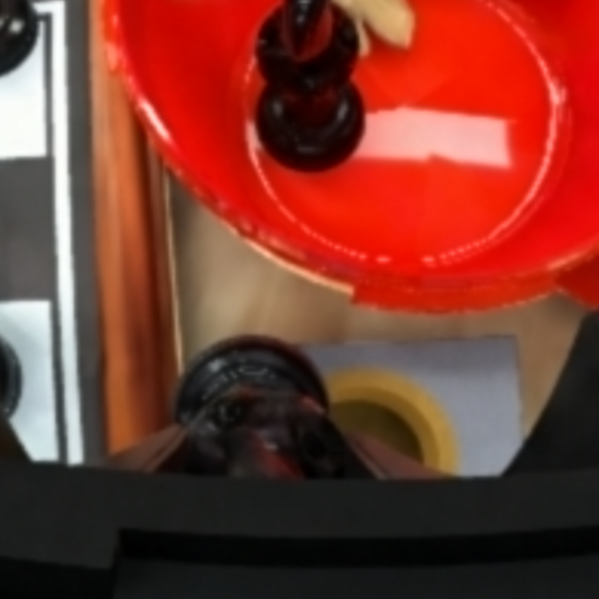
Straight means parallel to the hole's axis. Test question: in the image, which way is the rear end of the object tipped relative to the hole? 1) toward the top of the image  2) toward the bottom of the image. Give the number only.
2
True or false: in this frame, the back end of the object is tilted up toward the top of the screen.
False
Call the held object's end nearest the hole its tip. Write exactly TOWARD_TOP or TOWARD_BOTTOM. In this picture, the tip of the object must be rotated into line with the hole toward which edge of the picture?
TOWARD_BOTTOM
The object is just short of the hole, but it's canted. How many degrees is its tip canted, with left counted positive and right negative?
+4°
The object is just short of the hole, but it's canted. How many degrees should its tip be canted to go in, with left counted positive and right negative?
-4°
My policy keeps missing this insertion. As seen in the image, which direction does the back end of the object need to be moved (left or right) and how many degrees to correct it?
Left, 4 degrees
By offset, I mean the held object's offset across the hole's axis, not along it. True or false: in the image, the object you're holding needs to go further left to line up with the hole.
False
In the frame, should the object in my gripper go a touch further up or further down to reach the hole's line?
down
